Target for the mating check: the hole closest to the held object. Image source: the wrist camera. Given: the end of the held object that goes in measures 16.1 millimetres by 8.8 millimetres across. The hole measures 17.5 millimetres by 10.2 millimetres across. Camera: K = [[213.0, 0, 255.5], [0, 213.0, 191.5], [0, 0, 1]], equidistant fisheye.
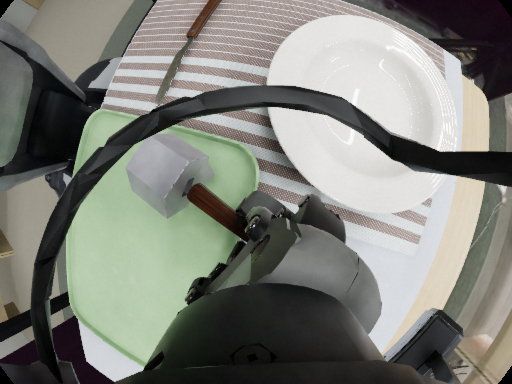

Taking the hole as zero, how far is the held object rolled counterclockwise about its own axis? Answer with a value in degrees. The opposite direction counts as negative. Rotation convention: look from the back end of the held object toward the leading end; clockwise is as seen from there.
-9

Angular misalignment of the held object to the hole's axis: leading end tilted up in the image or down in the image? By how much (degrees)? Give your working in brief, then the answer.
Leading end at (191,189)
50 mm back along its center line: (240,226)
If it were straight, that would be at (243,223)
The difference has a component of 4.0 px down in the image
At about 1.27 px/mm, that's 4.0 / 1.27 = 3.1 mm
Its back end leans asin(3.1 / 50) = 4° that way, so its leading end points up in the image
=> up, 4°

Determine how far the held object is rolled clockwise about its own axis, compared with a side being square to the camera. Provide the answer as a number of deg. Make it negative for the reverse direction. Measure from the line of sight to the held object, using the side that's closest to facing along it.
-21

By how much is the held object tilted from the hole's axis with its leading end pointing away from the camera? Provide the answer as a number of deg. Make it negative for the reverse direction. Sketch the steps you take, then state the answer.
If it were straight, the held object would be seen about 70° from end-on
It's seen about 83° from end-on
Its back end leans 83 - 70 = 13° away from the camera, so its leading end points towards the camera
=> -13
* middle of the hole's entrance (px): (187,187)
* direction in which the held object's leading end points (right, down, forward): [-0.79, -0.61, -0.12]
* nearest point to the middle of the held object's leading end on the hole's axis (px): (191,189)
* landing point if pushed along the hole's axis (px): (188,186)
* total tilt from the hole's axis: 13°
